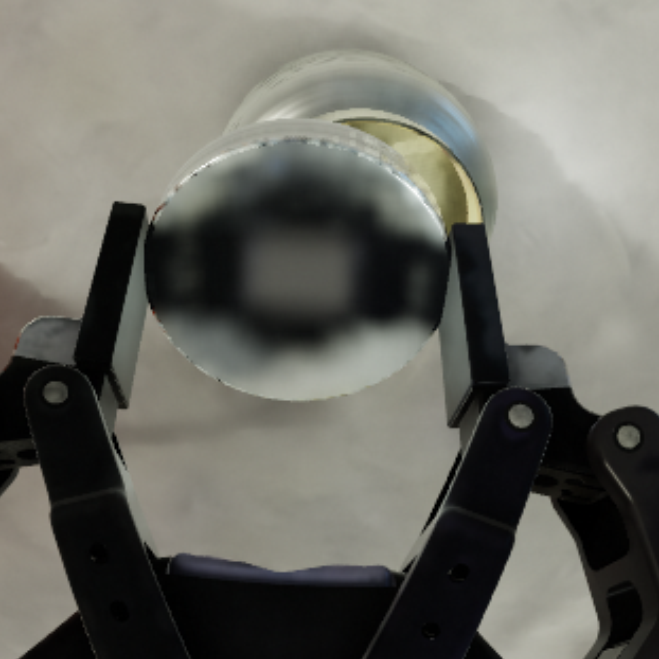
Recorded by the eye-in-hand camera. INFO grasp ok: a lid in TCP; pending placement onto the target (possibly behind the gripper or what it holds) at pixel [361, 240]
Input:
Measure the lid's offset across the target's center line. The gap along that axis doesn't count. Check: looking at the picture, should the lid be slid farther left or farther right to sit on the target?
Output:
Farther right
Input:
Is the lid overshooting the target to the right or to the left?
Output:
left
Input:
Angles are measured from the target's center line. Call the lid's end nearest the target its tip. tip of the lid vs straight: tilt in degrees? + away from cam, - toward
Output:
-6.6°
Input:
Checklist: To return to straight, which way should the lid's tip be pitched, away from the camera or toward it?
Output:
The tip should be pitched 6.6° away from the camera.
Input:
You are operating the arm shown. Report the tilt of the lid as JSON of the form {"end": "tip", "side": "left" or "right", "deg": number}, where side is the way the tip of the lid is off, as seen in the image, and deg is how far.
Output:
{"end": "tip", "side": "right", "deg": 1.9}
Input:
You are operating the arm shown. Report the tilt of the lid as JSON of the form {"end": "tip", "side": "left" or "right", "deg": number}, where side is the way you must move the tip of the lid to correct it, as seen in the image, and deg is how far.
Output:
{"end": "tip", "side": "left", "deg": 1.9}
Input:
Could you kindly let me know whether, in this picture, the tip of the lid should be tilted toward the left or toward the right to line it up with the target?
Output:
The tip should be tilted toward the left.
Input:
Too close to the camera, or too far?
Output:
Too close.
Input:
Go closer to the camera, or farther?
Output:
Farther.
